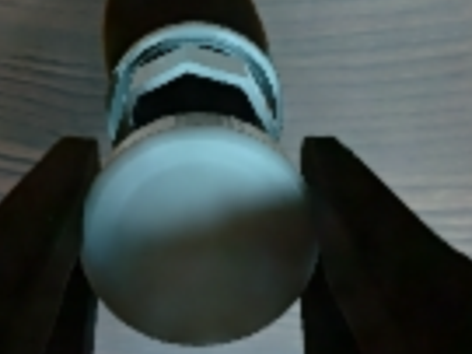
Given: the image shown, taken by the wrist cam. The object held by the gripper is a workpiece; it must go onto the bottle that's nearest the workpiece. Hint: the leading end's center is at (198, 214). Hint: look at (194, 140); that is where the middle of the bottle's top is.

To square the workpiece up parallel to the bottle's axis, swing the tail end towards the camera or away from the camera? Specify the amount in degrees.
Away, 14 deg
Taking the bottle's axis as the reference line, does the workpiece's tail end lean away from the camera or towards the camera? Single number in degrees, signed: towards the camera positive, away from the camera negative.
+14
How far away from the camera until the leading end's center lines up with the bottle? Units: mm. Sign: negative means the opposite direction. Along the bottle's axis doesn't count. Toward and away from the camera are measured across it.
-8
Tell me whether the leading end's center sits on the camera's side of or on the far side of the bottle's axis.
Far side
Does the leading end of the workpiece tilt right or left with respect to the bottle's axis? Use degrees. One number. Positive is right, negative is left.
0
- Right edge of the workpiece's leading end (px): (305, 208)
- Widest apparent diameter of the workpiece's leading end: 214 px
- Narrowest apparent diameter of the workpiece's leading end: 197 px
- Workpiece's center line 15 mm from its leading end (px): (198, 241)
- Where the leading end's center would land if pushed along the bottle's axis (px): (197, 191)
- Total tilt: 14 deg
